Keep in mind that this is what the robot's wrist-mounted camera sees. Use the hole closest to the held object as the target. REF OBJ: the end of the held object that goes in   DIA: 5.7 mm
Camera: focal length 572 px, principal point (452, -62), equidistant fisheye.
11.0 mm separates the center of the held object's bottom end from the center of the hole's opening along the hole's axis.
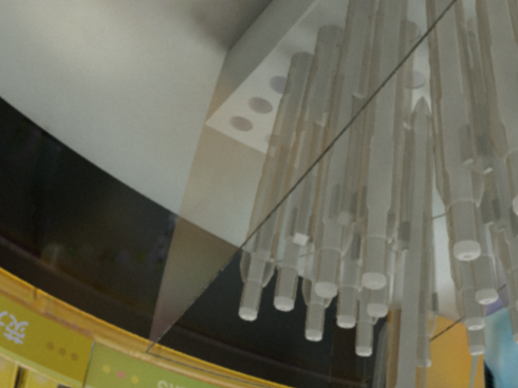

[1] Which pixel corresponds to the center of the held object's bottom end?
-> (422, 96)

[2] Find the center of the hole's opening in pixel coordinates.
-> (411, 80)

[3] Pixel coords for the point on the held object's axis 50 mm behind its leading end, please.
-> (414, 217)

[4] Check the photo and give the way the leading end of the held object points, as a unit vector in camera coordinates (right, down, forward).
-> [0.01, -0.47, 0.88]

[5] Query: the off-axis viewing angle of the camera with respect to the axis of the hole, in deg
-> 50°

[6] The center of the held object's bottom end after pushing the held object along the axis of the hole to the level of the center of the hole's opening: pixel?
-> (423, 72)

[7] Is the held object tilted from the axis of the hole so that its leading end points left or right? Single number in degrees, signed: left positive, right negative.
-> -2

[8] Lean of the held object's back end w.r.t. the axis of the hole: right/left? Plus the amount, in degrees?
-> left, 2°

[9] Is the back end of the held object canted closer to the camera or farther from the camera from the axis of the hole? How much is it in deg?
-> closer, 7°

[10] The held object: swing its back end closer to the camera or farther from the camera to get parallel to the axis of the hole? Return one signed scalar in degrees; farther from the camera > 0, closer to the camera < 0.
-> +7

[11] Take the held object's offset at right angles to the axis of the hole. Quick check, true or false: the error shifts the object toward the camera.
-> True

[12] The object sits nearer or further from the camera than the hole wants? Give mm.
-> Nearer, 4.4 mm.

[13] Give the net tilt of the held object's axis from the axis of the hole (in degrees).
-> 8°
